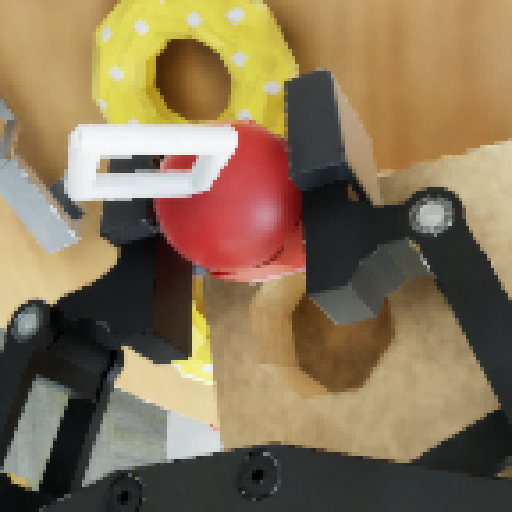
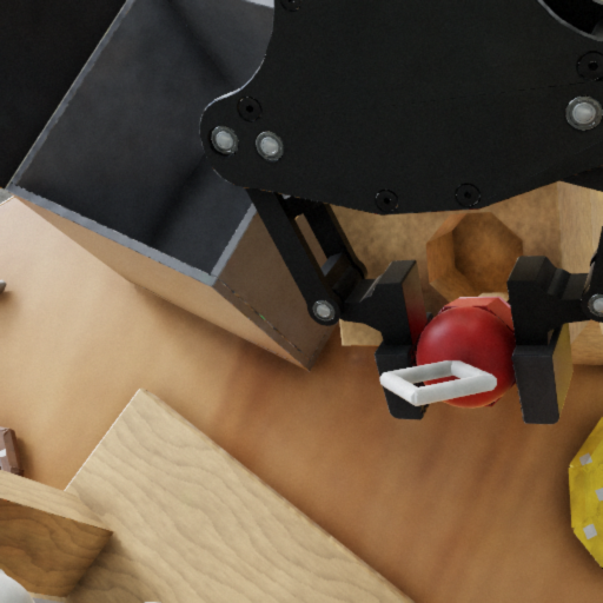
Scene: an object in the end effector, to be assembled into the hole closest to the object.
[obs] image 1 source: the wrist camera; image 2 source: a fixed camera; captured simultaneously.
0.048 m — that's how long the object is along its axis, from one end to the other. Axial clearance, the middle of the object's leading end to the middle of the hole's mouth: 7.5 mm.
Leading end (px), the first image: [267, 209]
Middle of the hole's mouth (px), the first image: [319, 319]
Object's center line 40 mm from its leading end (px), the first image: [124, 155]
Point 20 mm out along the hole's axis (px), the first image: [273, 305]
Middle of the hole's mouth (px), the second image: [474, 262]
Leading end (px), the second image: [483, 344]
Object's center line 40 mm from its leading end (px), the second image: [428, 387]
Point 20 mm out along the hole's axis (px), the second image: [446, 280]
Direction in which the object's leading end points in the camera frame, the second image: [0.43, -0.16, 0.89]
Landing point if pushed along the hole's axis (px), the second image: [492, 335]
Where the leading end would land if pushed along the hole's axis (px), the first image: [284, 219]

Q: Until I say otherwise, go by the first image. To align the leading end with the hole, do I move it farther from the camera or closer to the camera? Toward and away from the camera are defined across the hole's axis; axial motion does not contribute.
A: Closer

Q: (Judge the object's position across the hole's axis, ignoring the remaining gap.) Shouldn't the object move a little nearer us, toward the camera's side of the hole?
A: Yes

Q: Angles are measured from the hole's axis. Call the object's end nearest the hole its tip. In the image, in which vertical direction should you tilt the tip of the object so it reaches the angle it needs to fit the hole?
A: Down

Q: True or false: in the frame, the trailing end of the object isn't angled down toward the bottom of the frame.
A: False

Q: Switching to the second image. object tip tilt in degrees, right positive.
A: -2

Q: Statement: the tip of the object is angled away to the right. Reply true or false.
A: false
